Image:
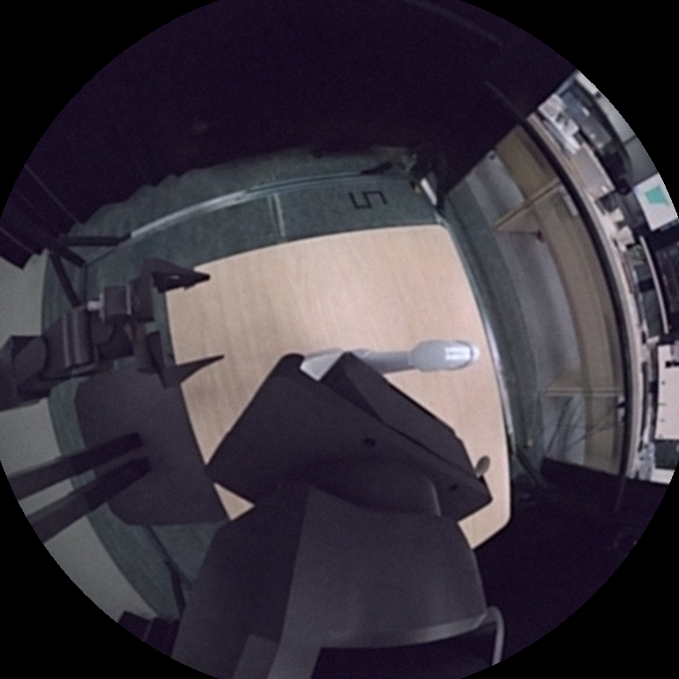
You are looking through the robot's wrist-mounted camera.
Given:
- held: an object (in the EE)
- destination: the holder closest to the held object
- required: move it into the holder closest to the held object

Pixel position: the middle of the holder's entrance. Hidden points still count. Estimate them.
[323, 368]
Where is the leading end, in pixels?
[321, 368]
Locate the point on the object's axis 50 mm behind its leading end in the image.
[332, 367]
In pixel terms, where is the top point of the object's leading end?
[321, 357]
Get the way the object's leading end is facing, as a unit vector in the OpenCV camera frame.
[-0.29, 0.13, 0.95]
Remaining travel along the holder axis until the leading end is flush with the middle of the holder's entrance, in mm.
Can't tell exactly from nearly end-on: probably 0 to 7 mm. A look from the side would settle it.
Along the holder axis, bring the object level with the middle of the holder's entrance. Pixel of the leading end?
[321, 368]
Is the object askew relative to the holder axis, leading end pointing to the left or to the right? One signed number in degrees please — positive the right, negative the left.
-6
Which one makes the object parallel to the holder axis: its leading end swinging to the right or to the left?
right
